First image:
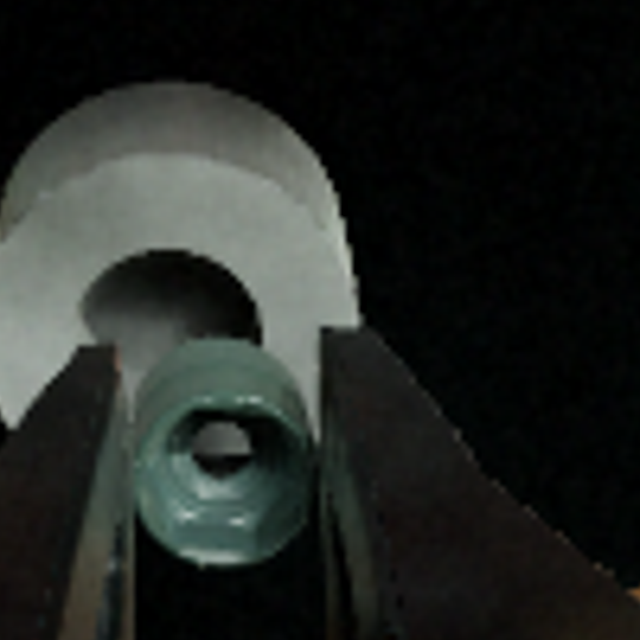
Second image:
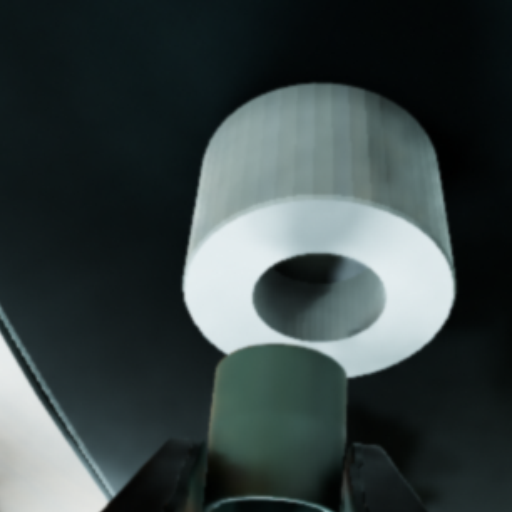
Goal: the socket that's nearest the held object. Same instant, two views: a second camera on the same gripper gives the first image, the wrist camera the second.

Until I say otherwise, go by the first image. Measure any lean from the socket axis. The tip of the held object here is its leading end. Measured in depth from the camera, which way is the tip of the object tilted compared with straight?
Away from the camera
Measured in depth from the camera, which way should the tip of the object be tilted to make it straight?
Toward the camera
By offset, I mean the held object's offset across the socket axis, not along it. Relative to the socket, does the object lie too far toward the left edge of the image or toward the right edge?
It lies too far toward the right edge.
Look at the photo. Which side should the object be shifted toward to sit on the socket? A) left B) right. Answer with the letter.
A
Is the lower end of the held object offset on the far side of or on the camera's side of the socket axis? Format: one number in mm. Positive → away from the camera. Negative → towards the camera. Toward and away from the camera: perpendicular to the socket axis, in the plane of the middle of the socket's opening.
2.3
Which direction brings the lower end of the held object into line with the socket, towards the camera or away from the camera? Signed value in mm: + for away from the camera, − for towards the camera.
-2.3
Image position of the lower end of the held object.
[218, 421]
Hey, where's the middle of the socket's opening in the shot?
[167, 337]
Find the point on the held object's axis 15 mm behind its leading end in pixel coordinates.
[223, 468]
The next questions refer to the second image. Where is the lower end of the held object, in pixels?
[281, 373]
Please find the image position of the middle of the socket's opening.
[319, 300]
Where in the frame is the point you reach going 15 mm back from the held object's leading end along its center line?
[273, 487]
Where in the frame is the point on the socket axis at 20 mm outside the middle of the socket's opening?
[317, 422]
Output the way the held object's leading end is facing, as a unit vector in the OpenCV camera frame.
[0.08, -0.72, 0.69]
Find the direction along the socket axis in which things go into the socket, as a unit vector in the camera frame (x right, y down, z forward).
[0.06, -0.60, 0.79]
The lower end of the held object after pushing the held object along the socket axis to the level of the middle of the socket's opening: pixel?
[285, 287]
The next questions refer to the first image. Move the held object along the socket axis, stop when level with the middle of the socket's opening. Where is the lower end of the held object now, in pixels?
[215, 358]
